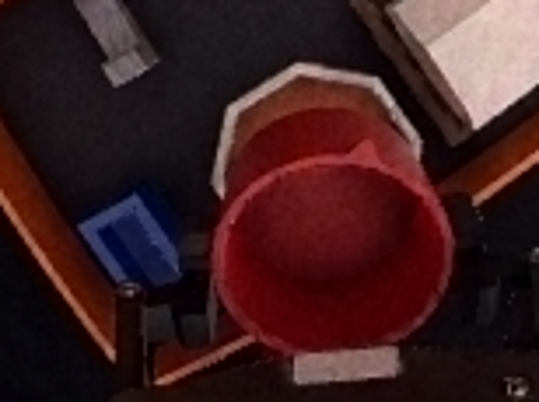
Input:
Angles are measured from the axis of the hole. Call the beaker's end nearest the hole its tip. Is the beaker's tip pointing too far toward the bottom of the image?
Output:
No
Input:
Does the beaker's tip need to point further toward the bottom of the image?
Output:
Yes
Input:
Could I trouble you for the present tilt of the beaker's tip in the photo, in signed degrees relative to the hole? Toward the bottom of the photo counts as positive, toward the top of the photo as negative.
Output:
-6.4°
